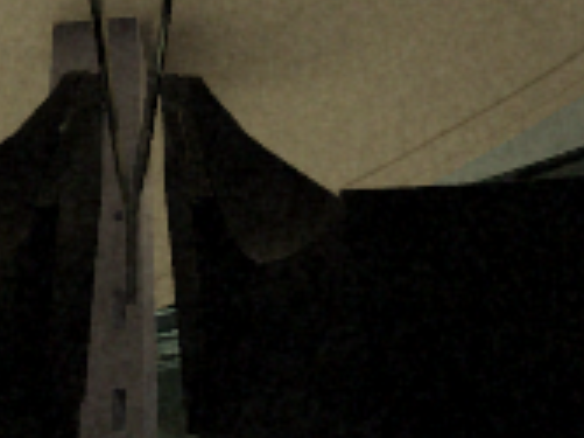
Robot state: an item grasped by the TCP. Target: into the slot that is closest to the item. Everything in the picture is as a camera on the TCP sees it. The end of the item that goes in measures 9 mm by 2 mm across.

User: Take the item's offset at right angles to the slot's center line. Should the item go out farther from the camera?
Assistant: Yes
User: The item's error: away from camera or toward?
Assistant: Toward the camera.
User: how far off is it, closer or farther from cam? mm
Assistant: closer, 3 mm
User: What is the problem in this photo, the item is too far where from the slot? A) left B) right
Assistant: B
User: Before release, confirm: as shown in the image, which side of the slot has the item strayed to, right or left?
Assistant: Right
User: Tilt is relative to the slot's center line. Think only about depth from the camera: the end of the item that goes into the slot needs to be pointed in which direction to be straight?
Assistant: Away from the camera
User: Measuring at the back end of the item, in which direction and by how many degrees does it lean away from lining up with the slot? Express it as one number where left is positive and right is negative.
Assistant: -9°
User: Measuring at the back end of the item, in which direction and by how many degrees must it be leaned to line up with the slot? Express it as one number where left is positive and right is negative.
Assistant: +9°
